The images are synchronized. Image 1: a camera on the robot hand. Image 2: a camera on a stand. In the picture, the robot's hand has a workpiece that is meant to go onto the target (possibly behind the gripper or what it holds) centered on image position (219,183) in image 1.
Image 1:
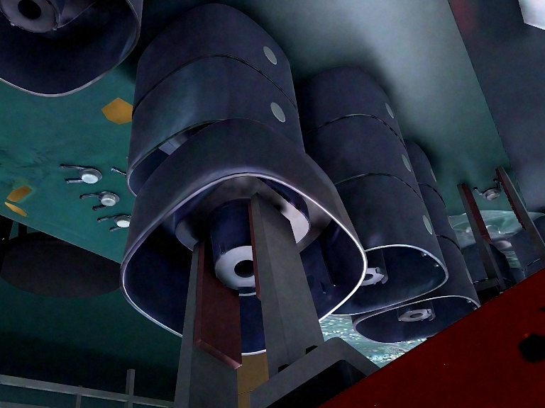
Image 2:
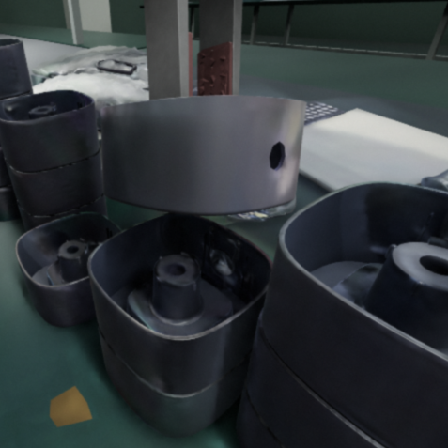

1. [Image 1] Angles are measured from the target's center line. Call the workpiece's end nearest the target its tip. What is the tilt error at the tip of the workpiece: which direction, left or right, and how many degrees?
Left, 2°

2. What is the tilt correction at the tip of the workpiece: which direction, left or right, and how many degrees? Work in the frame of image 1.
Right, 2°

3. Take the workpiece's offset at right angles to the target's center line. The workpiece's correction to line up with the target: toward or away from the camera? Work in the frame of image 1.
Away

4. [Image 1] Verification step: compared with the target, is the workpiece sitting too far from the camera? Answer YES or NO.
NO

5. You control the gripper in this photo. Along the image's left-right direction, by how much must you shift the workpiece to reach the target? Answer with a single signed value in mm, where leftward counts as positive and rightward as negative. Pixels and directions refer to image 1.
+8.5 mm

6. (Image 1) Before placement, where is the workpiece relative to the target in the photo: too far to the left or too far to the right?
It's too far to the right.

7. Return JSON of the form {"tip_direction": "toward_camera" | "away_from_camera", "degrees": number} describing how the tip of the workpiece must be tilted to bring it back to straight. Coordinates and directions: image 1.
{"tip_direction": "toward_camera", "degrees": 21}

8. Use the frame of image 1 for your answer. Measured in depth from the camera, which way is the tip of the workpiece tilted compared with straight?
Away from the camera

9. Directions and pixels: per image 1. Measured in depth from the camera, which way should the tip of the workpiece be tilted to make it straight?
Toward the camera
